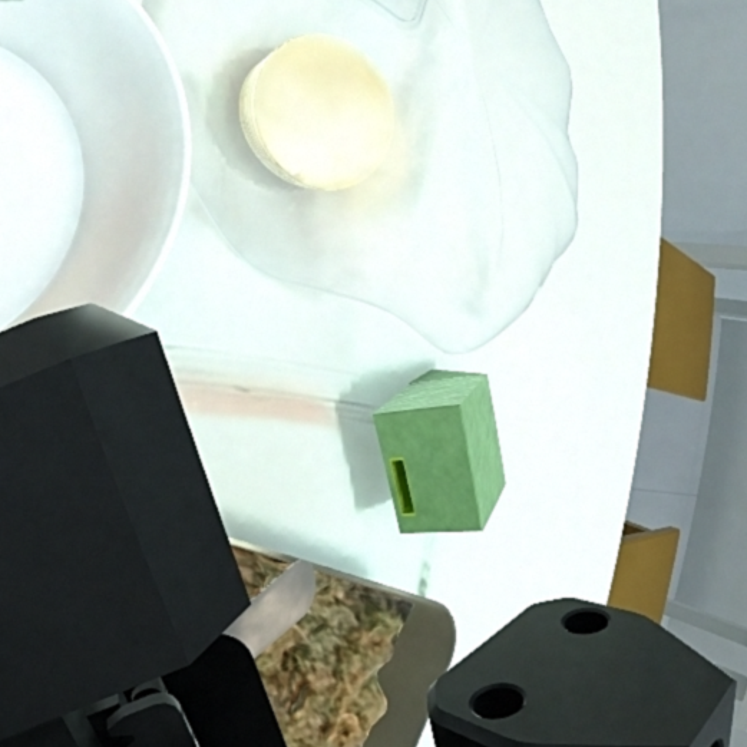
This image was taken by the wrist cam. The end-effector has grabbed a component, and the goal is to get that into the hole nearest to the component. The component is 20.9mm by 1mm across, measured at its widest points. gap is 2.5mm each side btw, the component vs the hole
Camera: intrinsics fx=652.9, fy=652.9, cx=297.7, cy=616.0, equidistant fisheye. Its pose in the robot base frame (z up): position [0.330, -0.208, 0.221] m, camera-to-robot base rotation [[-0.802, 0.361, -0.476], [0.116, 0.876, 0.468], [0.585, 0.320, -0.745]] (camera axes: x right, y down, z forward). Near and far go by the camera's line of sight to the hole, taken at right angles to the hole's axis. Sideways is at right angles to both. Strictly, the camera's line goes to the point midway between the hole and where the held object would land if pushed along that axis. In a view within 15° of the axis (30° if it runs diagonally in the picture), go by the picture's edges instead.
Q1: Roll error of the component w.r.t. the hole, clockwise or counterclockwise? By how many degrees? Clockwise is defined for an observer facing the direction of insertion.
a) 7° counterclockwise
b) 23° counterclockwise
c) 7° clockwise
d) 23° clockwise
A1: c
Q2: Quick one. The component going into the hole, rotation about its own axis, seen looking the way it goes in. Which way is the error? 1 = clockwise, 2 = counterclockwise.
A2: 1
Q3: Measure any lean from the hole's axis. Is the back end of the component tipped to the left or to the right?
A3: left
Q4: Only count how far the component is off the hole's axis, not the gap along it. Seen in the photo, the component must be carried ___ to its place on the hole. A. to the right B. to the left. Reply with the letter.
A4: A
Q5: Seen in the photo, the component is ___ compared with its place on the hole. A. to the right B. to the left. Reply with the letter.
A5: B
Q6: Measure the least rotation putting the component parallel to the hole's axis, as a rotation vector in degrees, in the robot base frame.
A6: [0, -6, 2]
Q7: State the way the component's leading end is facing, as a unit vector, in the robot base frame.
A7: [-0.94, -0.06, -0.34]
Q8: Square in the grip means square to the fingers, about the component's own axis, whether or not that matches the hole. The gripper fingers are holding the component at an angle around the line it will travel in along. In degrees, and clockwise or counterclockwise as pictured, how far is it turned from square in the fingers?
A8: 9 degrees, clockwise
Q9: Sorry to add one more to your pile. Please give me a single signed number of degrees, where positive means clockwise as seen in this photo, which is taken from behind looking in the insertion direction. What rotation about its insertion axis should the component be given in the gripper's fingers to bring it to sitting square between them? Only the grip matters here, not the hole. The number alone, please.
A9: -9
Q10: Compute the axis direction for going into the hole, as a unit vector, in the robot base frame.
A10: [-0.89, -0.09, -0.44]
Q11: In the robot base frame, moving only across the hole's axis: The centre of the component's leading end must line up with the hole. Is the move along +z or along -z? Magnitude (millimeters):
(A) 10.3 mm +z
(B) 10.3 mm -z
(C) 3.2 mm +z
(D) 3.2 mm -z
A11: C
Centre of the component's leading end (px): [314, 576]
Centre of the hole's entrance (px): [402, 487]
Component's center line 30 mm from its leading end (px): [264, 619]
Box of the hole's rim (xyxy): [390, 460, 414, 513]
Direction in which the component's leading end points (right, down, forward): [0.55, -0.50, 0.67]
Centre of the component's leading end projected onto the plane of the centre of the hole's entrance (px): [394, 483]
